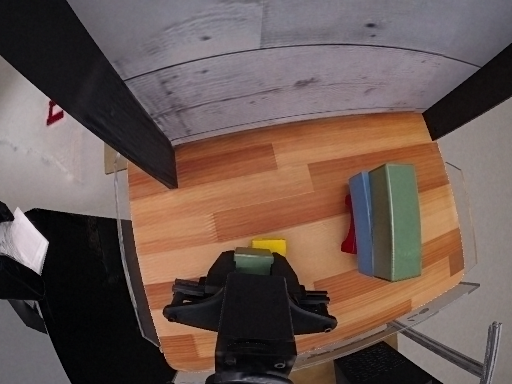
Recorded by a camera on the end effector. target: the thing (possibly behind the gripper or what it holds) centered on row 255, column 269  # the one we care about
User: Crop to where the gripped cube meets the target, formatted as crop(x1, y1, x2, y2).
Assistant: crop(190, 170, 310, 290)
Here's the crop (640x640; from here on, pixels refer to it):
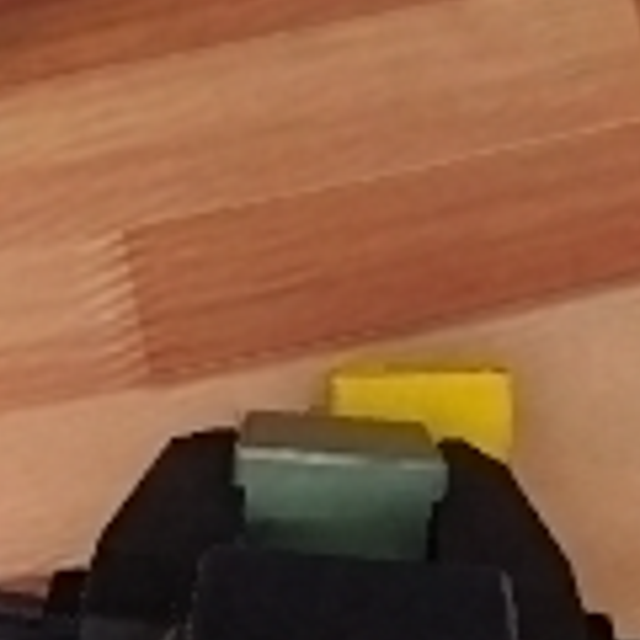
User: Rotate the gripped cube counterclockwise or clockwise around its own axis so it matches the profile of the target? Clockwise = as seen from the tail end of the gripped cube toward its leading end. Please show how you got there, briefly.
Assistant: Across its leading end, its midline runs from (238, 498) to (420, 510)
Matched to the target, that would run from (238, 506) to (420, 503)
So it's rolled about 5° clockwise
Answer: counterclockwise
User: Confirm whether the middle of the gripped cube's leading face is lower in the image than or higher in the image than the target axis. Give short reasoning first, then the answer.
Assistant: Leading end at (329, 505), target at (423, 457)
Gap along the axis ≈ 8.3 mm
Pushed straight on, it lands at (328, 498)
Its miss has a component of 40.3 px down in the image
Scale that way ≈ 6.03 px/mm
Offset = 40.3 / 6.03 = 6.7 mm
Answer: lower
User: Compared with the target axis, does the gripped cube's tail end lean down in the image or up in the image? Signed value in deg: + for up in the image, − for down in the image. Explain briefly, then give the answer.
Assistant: Leading end at (329, 505)
20 mm back along its center line: (331, 539)
If it were straight, that would be at (331, 524)
The difference has a component of 15.2 px down in the image
At about 6.9 px/mm, that's 15.2 / 6.9 = 2.2 mm
Its tail end leans asin(2.2 / 20) = 6° that way, so its leading end points up in the image
Answer: -6
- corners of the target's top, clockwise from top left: (330, 370), (513, 365), (515, 542), (333, 548)
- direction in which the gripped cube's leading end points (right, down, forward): [-0.03, 0.06, 1.00]
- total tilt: 6 degrees
